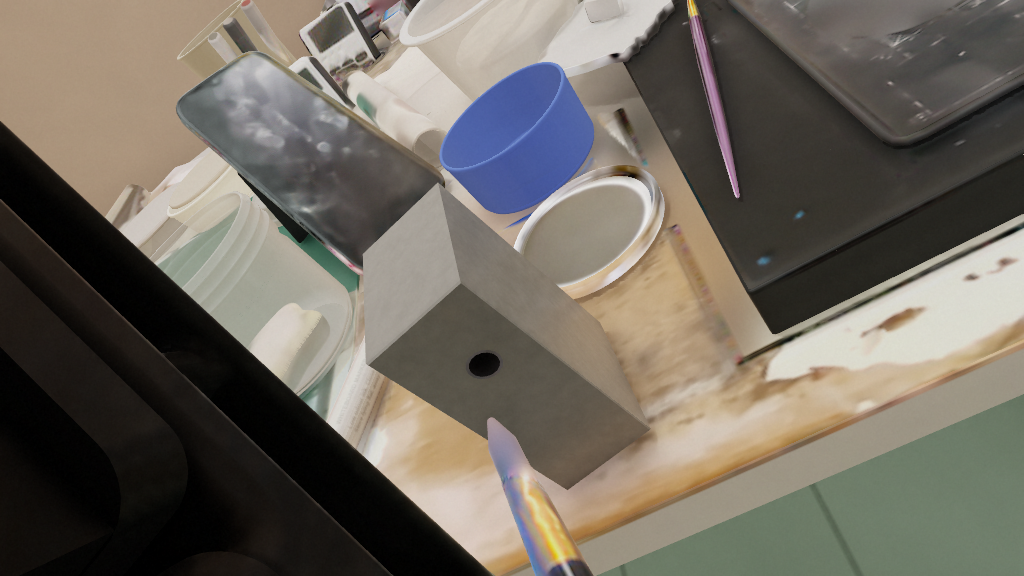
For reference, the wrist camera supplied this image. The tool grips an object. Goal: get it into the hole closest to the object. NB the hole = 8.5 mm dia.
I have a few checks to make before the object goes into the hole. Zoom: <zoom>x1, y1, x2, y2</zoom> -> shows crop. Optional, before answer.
<zoom>280, 206, 650, 576</zoom>
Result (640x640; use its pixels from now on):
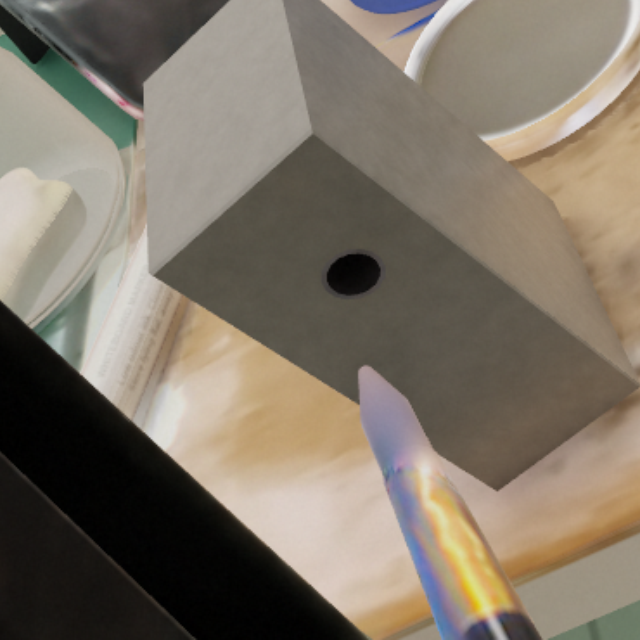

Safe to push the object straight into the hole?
Not yet. Tilt the object's tail end 7 deg to the left and 11 deg away from the viewer, pivoting on its leading end. Shift the object 1.5 mm to the right and 7.5 mm away from the viewer. Then guide it straight in.

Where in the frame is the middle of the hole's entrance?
[353, 274]

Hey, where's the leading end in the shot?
[365, 372]

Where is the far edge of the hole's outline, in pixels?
[358, 294]

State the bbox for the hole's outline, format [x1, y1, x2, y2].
[326, 253, 380, 295]

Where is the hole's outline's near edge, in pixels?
[349, 254]

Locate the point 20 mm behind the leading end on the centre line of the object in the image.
[408, 461]

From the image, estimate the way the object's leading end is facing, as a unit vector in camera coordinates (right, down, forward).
[-0.28, -0.37, 0.89]

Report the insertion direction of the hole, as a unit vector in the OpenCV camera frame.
[-0.18, -0.56, 0.81]

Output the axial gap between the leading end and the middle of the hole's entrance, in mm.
28.0

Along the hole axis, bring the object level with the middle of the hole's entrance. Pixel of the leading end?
[335, 240]

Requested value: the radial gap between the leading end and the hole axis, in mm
7.7
